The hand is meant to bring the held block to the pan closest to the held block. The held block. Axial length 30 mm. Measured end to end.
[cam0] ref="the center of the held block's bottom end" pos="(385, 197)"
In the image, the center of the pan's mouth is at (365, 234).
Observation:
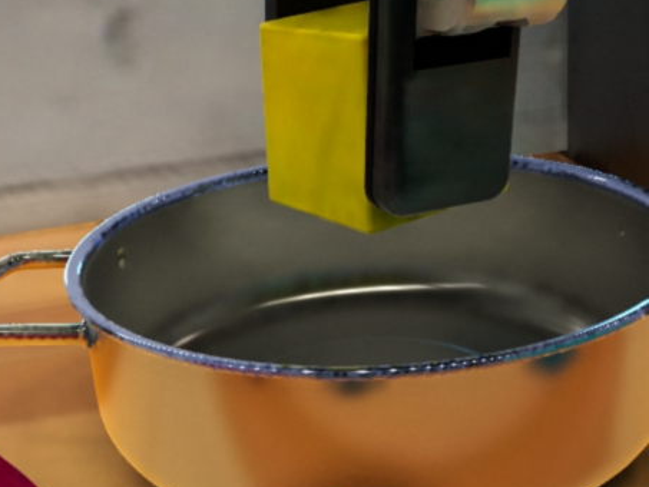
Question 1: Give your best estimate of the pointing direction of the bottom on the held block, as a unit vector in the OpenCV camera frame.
[0.12, 0.92, 0.38]
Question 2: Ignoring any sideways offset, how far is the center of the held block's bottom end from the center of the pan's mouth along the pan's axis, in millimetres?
4.0 mm
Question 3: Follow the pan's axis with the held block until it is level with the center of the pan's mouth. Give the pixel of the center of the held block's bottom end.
(386, 219)
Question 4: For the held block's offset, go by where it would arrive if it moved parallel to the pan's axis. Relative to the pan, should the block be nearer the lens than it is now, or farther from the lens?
Nearer
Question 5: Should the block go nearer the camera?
Yes
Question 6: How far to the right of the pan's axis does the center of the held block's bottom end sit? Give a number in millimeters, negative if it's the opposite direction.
3.4
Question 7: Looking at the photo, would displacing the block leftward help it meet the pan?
Yes
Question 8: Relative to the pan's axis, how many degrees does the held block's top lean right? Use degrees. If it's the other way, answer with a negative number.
-1
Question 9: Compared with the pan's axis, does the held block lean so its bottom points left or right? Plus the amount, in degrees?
Right, 1°
